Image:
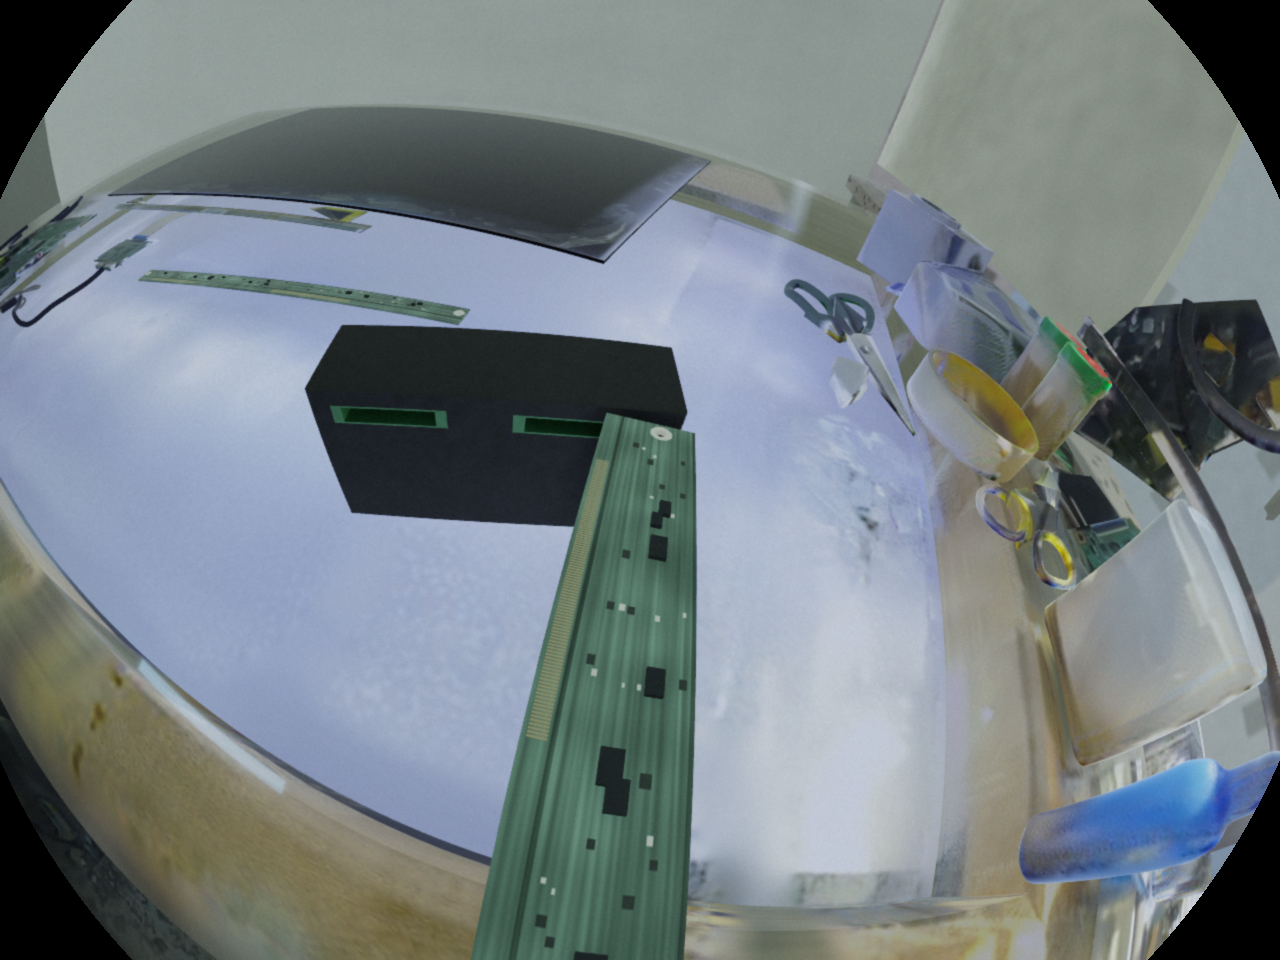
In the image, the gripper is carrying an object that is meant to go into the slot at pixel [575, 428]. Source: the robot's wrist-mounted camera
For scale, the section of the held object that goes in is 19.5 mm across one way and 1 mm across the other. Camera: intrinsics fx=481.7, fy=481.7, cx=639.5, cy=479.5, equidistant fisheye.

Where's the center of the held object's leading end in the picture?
(650,424)

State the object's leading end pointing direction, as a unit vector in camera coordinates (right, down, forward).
[0.08, -0.60, 0.80]

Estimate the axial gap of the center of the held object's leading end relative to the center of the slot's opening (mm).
4

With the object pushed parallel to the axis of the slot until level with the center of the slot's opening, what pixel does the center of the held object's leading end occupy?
(648,413)

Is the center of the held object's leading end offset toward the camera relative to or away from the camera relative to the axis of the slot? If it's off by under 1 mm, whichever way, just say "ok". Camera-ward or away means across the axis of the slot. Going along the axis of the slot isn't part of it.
toward

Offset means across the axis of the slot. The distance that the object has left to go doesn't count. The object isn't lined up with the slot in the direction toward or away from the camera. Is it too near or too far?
Too near

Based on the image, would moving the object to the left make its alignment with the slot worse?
No

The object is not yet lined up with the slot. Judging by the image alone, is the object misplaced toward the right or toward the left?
Toward the right

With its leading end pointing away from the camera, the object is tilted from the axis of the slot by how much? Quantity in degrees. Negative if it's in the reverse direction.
15

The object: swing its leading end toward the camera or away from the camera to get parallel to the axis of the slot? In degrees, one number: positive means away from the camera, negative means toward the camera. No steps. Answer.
-15
